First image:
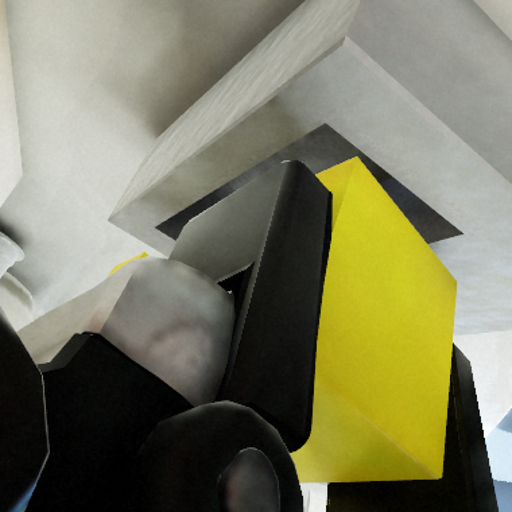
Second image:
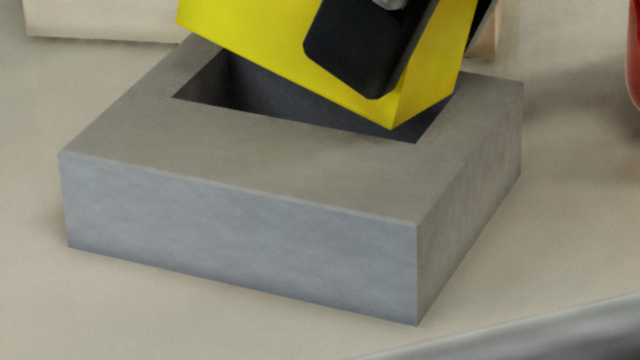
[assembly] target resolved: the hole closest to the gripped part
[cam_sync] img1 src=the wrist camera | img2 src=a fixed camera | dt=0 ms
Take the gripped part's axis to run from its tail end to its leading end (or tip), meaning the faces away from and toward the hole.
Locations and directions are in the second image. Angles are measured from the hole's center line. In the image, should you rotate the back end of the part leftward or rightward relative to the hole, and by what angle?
Leftward, 14°

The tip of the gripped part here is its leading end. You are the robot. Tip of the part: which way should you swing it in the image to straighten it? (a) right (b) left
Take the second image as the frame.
a

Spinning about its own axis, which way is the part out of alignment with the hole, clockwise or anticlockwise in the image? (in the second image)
It's out clockwise.
